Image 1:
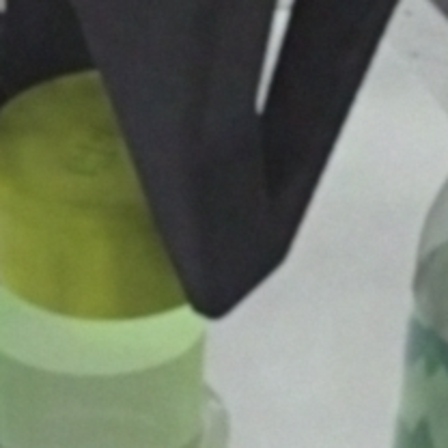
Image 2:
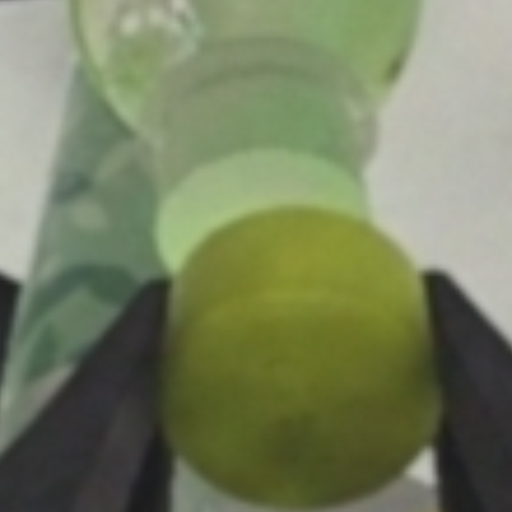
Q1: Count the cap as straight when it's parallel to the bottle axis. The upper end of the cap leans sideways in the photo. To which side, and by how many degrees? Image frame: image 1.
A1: Left, 2°
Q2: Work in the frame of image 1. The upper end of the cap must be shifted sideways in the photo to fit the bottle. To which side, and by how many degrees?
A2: Right, 2°
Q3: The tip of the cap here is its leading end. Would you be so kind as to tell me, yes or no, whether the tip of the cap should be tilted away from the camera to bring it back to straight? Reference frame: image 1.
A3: No
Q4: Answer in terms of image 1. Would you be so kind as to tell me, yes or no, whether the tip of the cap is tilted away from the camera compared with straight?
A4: Yes
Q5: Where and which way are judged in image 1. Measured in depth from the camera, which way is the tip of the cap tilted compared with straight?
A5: Away from the camera
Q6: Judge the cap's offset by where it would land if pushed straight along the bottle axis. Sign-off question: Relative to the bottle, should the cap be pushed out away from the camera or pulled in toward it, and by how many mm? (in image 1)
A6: In toward the camera, 7.9 mm
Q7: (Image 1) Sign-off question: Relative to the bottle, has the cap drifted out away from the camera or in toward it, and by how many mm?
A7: Out away from the camera, 7.9 mm
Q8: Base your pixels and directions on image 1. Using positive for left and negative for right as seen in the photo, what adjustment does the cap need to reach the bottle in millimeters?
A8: +2.5 mm
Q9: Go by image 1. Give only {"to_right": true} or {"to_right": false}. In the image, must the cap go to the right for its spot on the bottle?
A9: {"to_right": false}
